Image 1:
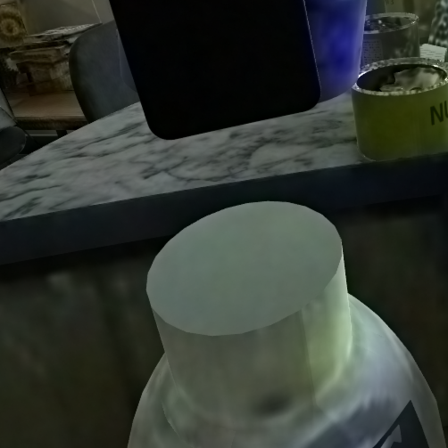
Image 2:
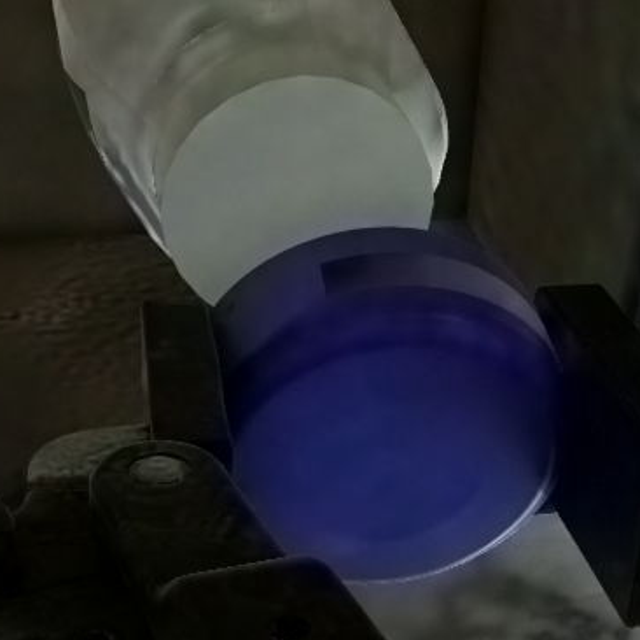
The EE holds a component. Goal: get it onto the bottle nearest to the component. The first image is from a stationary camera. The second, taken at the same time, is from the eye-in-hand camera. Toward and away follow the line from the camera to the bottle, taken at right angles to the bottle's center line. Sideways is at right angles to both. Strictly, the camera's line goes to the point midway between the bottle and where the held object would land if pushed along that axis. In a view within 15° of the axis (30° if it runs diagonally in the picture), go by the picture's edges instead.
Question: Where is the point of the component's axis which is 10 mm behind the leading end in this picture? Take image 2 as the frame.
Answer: (376, 424)

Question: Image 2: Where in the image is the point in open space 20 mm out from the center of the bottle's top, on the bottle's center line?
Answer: (321, 269)

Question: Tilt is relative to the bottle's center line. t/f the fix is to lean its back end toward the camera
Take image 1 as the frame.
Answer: false

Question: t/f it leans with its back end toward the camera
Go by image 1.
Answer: true

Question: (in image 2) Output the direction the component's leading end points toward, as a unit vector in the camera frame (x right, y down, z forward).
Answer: [-0.01, -0.64, 0.77]

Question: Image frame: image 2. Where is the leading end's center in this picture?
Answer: (362, 366)

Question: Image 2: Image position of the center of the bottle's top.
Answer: (297, 207)

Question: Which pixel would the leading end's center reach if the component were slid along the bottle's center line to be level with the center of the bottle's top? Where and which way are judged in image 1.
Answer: (275, 241)

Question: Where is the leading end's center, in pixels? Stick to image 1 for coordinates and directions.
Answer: (241, 69)

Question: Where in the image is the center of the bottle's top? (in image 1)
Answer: (244, 255)

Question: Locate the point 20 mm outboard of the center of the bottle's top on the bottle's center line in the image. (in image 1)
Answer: (223, 159)

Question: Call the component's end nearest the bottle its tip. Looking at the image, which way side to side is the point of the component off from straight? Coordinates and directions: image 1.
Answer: Left

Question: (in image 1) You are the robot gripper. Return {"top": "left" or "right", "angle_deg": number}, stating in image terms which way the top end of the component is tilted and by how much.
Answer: {"top": "right", "angle_deg": 11}

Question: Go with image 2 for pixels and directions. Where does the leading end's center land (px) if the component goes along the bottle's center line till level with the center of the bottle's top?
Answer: (315, 247)

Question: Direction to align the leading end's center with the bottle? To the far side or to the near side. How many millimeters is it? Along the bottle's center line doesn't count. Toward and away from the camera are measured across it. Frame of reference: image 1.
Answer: 1.9 mm to the near side
